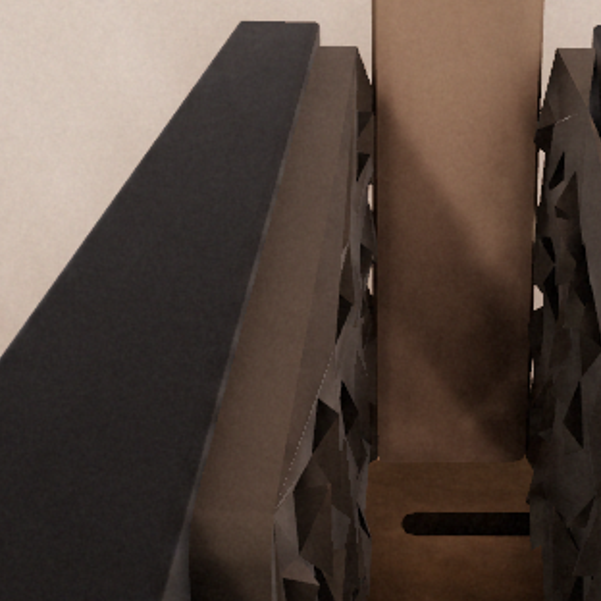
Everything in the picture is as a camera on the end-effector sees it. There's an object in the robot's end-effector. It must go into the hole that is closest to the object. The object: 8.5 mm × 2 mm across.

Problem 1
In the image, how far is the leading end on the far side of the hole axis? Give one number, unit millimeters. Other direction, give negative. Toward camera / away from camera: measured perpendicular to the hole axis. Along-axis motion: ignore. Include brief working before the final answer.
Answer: Leading end at (450, 460), hole at (481, 524)
Gap along the axis ≈ 5.2 mm
Pushed straight in, it lands at (449, 542)
Its miss has a component of 19.0 px to the near side
Scale that way ≈ 9.06 px/mm
Offset = 19.0 / 9.06 = 2.1 mm
Answer: -2.1

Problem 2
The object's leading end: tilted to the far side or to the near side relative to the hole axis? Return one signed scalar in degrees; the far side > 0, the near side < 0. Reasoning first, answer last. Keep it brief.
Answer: If it were straight, the object would be seen about 62° from end-on
It's seen about 63° from end-on
Its back end leans 63 - 62 = 1° to the far side, so its leading end points to the near side
Answer: -1
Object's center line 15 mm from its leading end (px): (454, 197)
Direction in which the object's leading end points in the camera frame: [-0.02, 0.94, 0.35]
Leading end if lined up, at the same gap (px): (484, 443)
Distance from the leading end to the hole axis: 2.8 mm
